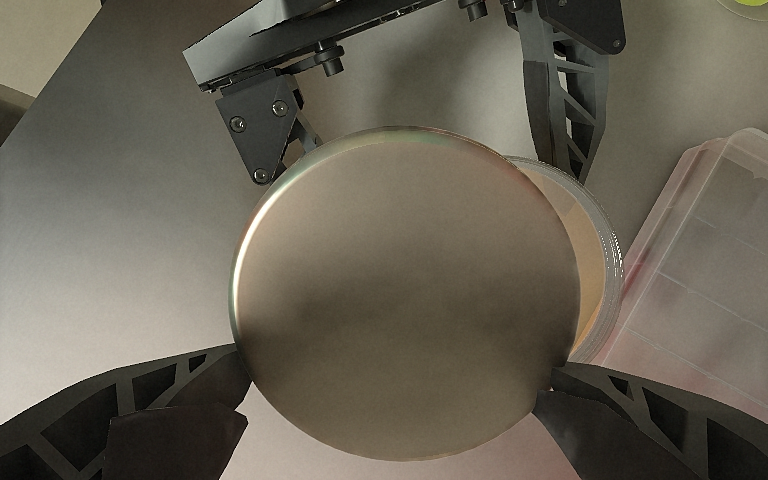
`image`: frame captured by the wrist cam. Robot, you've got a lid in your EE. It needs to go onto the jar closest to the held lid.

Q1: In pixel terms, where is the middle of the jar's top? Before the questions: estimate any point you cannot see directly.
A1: (500,277)
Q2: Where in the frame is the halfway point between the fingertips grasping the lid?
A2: (398,379)
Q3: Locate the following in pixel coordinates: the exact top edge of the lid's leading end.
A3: (402,125)
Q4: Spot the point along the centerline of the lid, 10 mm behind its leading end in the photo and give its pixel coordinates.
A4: (402,313)
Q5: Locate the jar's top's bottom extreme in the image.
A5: (500,401)
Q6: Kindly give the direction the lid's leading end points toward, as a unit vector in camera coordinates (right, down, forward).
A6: [0.03, -0.24, 0.97]
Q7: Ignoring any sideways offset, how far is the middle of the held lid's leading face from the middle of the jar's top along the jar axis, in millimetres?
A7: Hard to tell when looking along the axis: about 32 to 49 mm. A side view would settle it.
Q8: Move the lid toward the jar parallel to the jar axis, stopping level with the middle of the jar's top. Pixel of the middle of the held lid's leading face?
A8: (401,283)
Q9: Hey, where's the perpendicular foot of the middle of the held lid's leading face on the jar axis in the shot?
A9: (534,289)
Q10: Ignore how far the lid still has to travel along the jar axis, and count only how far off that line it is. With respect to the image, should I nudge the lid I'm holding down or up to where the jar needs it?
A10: up
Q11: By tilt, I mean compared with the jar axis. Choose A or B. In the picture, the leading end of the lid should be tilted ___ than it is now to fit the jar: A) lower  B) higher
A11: A
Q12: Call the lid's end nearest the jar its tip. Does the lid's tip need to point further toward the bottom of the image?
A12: Yes
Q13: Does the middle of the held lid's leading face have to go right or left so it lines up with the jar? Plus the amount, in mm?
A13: 32.6 mm right
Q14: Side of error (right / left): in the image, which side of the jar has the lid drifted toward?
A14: Left
